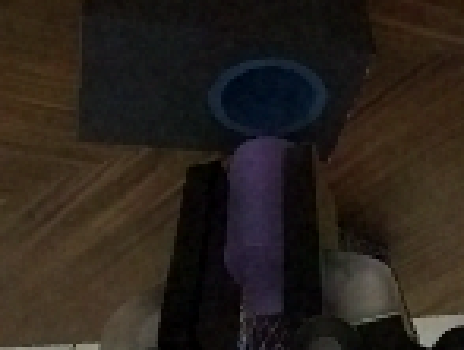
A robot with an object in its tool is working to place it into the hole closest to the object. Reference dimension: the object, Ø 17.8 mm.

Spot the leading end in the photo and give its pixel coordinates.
(268, 158)
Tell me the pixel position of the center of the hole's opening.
(268, 99)
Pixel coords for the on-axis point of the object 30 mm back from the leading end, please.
(266, 288)
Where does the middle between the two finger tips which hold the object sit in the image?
(263, 182)
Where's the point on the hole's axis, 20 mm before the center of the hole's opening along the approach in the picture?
(269, 174)
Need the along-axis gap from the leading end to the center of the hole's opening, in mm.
8.6 mm
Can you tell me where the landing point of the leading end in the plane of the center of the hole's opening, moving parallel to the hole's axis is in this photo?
(267, 128)
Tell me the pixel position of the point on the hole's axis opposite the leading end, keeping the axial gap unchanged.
(268, 130)
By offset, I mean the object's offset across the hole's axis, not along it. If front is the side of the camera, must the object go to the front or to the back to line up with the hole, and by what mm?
To the front, 10.6 mm.
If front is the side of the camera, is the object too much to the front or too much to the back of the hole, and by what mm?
Too much to the back, 10.6 mm.
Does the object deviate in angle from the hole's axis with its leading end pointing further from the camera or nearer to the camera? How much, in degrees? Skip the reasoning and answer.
further, 3°
